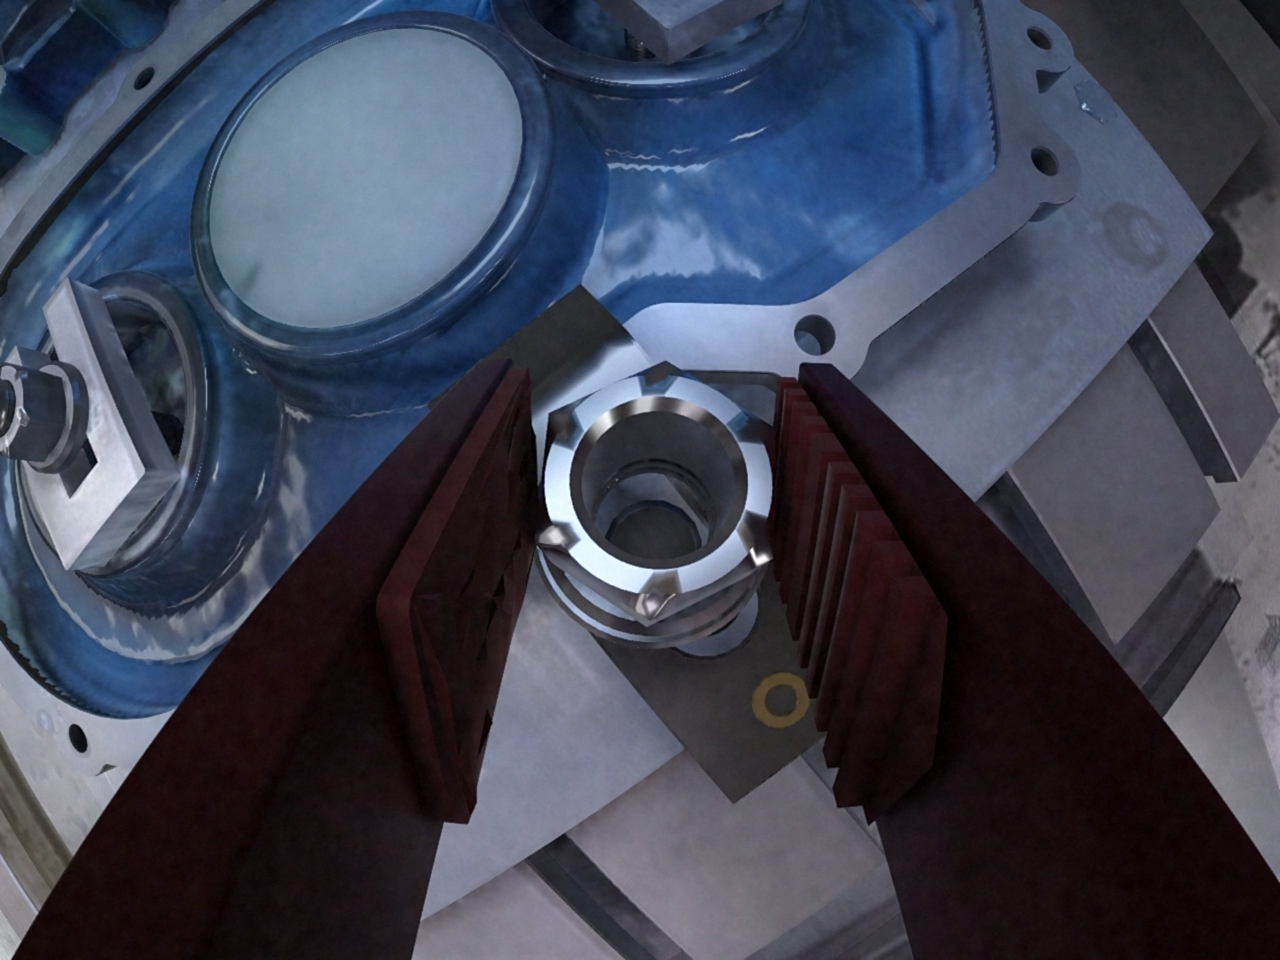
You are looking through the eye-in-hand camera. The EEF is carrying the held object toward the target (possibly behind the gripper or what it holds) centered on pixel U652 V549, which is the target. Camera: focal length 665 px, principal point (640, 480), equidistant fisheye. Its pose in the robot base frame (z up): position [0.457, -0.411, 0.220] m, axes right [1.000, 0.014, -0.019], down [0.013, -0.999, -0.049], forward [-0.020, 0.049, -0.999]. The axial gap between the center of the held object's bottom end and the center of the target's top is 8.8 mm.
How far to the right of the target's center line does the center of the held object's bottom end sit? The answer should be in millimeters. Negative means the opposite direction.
-0.1
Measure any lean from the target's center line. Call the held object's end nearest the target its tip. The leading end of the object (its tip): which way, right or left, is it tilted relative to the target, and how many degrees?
Left, 2°
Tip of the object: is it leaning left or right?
Left.
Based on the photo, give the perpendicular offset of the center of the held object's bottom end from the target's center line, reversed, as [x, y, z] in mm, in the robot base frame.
[0.1, -3.4, 0.0]
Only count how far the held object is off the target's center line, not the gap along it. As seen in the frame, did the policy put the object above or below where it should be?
Above
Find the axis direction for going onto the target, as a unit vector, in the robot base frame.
[0.00, 0.00, -1.00]
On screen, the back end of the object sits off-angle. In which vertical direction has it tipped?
Up
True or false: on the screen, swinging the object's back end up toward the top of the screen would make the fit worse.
True
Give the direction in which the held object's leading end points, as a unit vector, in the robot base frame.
[-0.03, -0.21, -0.98]
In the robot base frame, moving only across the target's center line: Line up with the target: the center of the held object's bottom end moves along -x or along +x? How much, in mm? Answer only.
+x, 0.1 mm
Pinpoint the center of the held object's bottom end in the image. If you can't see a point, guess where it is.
(652, 528)
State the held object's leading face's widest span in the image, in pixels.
237 px
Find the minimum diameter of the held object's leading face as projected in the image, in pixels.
232 px
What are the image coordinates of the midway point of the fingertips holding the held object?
(655, 452)
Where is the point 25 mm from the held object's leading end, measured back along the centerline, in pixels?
(659, 480)
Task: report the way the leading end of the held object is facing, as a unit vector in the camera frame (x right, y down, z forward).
[-0.01, 0.26, 0.97]
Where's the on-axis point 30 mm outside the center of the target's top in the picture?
(652, 566)
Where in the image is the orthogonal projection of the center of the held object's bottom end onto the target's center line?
(652, 553)
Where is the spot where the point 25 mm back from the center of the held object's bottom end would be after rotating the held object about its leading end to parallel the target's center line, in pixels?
(651, 534)
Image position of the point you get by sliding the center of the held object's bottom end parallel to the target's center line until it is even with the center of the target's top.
(652, 526)
